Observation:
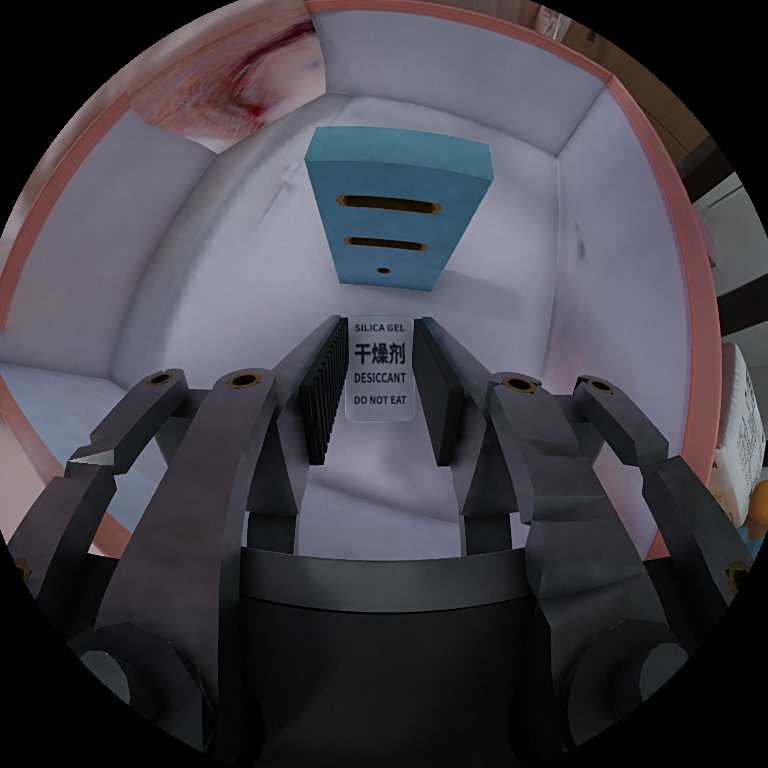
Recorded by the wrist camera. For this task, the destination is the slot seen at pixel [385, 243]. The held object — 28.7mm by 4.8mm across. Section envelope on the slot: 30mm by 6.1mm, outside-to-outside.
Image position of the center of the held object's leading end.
(379, 315)

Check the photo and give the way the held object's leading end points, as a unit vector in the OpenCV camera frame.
[-0.01, -0.99, 0.12]

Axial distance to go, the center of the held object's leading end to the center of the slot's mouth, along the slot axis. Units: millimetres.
26.0 mm

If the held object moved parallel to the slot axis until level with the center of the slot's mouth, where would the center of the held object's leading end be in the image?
(385, 261)

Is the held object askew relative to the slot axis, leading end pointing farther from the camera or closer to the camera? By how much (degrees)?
4 degrees farther

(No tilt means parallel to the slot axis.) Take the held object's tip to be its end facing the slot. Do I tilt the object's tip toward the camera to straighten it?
Yes.

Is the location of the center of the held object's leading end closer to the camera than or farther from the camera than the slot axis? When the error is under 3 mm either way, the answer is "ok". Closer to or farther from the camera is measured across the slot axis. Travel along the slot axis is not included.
Farther

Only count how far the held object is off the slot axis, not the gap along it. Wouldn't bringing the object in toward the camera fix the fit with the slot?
Yes

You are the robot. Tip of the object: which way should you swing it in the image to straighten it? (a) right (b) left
a

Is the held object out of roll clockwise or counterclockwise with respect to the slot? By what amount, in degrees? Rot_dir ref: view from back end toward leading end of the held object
0 degrees

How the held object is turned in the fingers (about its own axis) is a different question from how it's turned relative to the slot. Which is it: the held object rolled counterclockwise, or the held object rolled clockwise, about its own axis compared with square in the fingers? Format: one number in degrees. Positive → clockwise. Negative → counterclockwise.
1
